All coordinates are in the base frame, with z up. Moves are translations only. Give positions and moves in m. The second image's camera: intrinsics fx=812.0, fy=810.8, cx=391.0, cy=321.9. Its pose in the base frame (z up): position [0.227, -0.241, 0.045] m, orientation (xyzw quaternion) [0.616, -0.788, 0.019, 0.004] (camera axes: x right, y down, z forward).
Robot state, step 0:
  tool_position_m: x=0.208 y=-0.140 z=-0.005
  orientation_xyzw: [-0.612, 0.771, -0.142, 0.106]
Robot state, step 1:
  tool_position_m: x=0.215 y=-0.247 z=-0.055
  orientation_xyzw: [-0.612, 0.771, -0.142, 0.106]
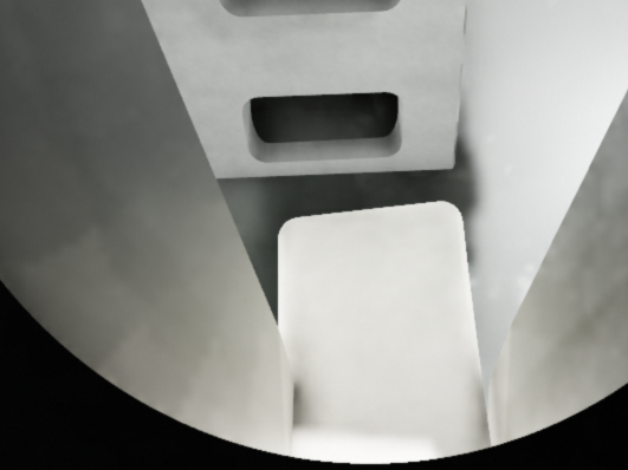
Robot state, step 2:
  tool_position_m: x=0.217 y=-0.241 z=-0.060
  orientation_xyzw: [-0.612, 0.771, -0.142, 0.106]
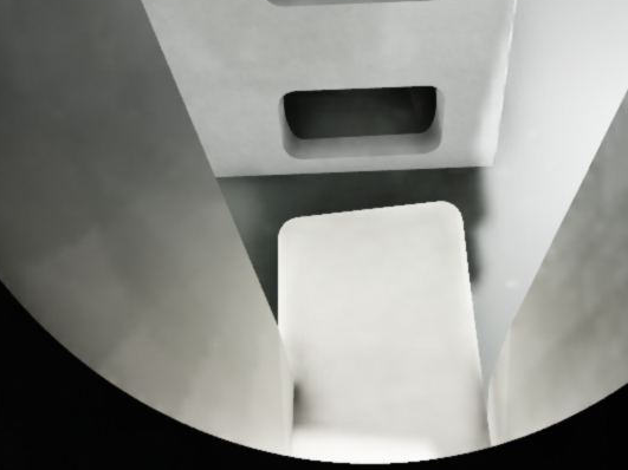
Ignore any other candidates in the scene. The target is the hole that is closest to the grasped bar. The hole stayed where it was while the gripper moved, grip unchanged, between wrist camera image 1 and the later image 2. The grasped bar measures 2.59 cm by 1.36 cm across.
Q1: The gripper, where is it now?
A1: x=0.217 y=-0.241 z=-0.060
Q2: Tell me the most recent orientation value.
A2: [-0.612, 0.771, -0.142, 0.106]
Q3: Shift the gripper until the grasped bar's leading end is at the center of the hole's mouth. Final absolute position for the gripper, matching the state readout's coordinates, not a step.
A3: x=0.236 y=-0.244 z=-0.075
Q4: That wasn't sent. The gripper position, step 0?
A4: x=0.208 y=-0.140 z=-0.005
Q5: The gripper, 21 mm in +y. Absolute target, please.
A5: x=0.217 y=-0.220 z=-0.060
